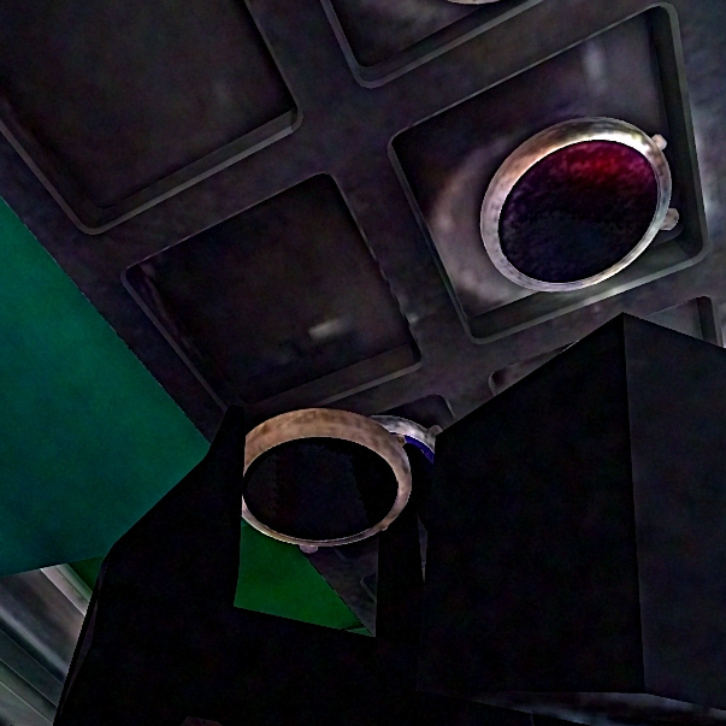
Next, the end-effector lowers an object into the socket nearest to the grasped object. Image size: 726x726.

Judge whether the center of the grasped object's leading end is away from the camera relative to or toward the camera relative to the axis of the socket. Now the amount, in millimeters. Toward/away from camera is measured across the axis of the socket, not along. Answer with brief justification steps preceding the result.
Leading end at [319, 469], socket at [280, 321]
Gap along the axis ≈ 35.0 mm
Pushed straight in, it lands at [317, 381]
Its miss has a component of 59.9 px away from the camera
Scale that way ≈ 2.81 px/mm
Offset = 59.9 / 2.81 = 21.3 mm
=> away, 21.3 mm

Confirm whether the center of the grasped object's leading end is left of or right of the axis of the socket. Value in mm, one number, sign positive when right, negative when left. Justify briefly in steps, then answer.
Leading end at [319, 469], socket at [280, 321]
Gap along the axis ≈ 35.0 mm
Pushed straight in, it lands at [317, 381]
Its miss has a component of 37.3 px right
Scale that way ≈ 3.53 px/mm
Offset = 37.3 / 3.53 = 10.6 mm
=> 10.6

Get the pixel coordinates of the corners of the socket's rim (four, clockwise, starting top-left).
[115, 273], [329, 167], [428, 364], [243, 434]

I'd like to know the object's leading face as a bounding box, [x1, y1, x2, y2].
[231, 404, 406, 524]

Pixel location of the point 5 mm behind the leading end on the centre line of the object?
[319, 484]

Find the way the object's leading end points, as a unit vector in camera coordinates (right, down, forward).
[0.02, -0.65, 0.76]

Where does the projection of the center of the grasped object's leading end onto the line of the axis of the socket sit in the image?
[276, 406]
